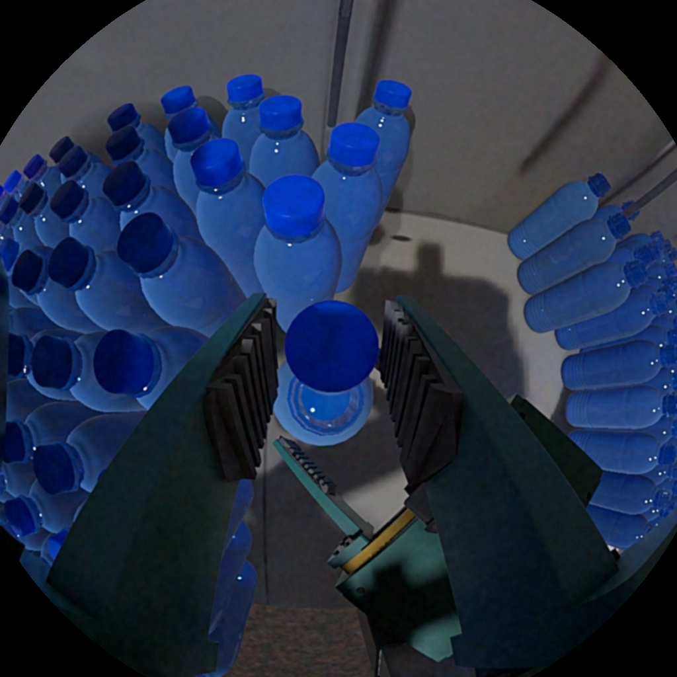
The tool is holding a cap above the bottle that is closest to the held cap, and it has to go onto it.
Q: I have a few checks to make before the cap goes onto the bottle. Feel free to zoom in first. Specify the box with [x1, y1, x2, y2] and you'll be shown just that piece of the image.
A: [160, 200, 450, 490]
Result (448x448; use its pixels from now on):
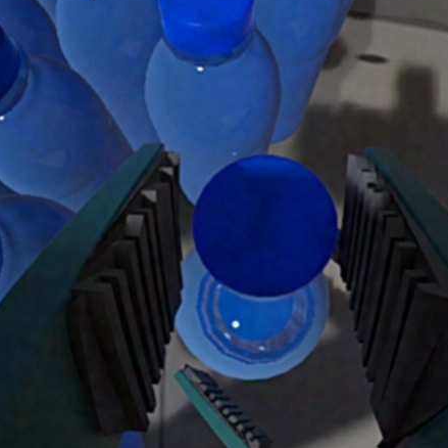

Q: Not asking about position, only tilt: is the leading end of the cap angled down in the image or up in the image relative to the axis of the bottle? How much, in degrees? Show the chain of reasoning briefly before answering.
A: Leading end at [264, 235]
10 mm back along its center line: [265, 225]
If it were straight, that would be at [268, 227]
The difference has a component of 2.2 px up in the image
At about 5.07 px/mm, that's 2.2 / 5.07 = 0.4 mm
Its tail end leans asin(0.4 / 10) = 2° that way, so its leading end points down in the image
=> down, 2°

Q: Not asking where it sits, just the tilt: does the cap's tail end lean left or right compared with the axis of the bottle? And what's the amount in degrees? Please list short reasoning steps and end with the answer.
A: Leading end at [264, 235]
10 mm back along its center line: [265, 225]
If it were straight, that would be at [268, 227]
The difference has a component of 3.5 px left
At about 5.11 px/mm, that's 3.5 / 5.11 = 0.7 mm
Its tail end leans asin(0.7 / 10) = 4° that way, so its leading end points right
=> left, 4°

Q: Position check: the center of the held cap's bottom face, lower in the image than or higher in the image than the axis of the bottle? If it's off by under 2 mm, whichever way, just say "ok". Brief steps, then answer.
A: Leading end at [264, 235], bottle at [260, 305]
Gap along the axis ≈ 2.2 mm
Pushed straight on, it lands at [264, 236]
Its miss has a component of 69.7 px up in the image
Scale that way ≈ 4.5 px/mm
Offset = 69.7 / 4.5 = 15.5 mm
=> higher

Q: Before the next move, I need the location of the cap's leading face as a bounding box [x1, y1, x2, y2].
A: [199, 172, 330, 301]
